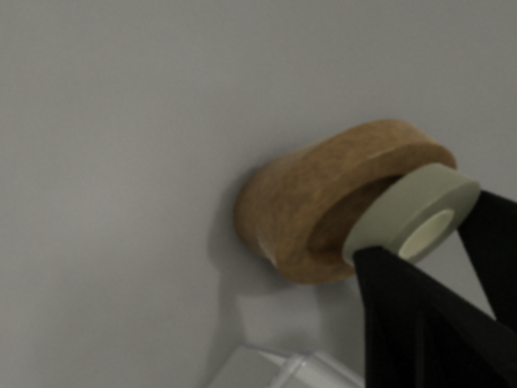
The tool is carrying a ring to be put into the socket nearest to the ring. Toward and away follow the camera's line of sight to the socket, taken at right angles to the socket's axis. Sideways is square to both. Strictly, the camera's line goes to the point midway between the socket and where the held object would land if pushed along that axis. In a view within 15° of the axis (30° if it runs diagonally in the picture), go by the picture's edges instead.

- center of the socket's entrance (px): (360, 223)
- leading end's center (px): (389, 215)
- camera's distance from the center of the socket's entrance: 32.3 cm
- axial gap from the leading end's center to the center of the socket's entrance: 1.2 cm
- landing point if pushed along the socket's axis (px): (374, 201)

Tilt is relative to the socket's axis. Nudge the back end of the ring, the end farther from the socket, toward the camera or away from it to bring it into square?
Toward the camera

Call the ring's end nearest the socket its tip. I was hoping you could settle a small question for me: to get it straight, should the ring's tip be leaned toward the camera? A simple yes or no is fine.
No

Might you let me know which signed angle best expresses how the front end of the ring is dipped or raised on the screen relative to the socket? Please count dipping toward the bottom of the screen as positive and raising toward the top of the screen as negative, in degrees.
+11°

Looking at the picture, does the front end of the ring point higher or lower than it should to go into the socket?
lower

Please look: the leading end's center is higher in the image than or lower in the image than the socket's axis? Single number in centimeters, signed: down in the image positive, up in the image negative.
-0.9

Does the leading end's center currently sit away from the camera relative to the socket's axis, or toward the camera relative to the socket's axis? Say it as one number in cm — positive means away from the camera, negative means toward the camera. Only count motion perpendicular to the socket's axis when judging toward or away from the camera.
-0.8

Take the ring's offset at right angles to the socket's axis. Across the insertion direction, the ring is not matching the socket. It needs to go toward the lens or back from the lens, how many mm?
Back from the lens, 8 mm.
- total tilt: 18 deg
